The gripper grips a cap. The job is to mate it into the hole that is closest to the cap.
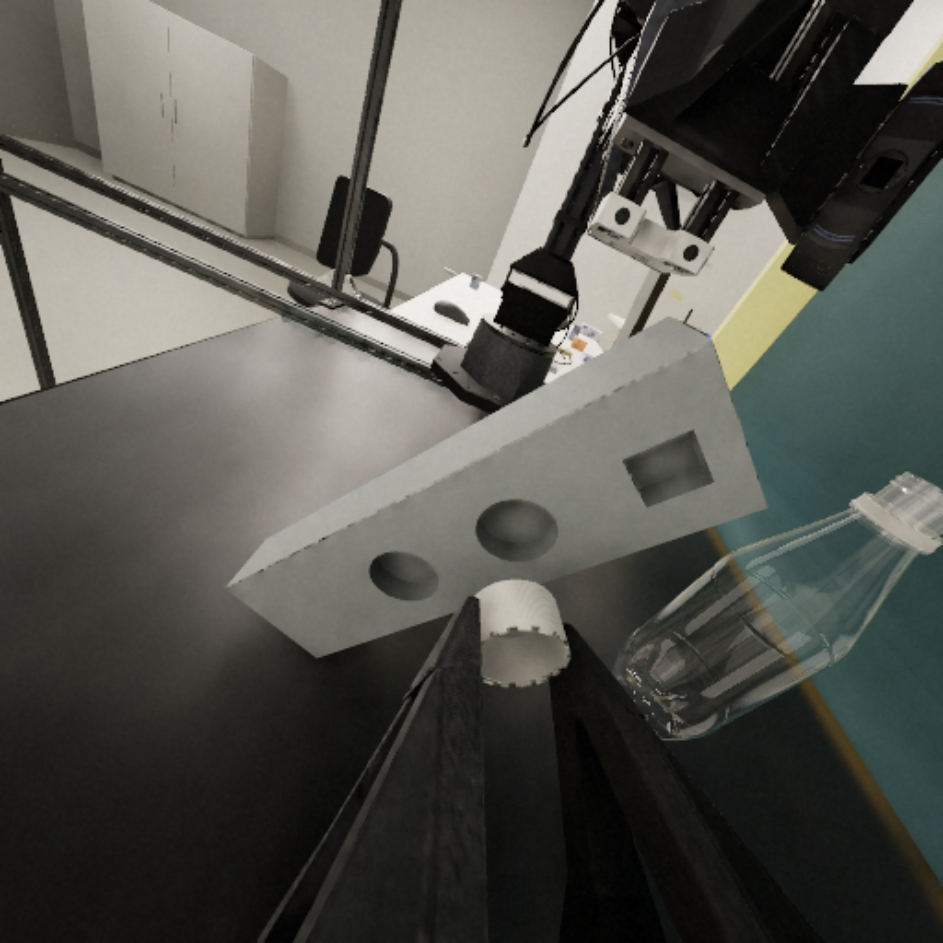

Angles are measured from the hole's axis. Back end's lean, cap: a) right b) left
a

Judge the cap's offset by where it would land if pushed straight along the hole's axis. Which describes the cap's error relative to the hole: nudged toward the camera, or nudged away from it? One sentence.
It's nudged away from the camera.

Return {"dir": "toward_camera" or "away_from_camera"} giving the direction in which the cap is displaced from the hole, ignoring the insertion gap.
{"dir": "away_from_camera"}
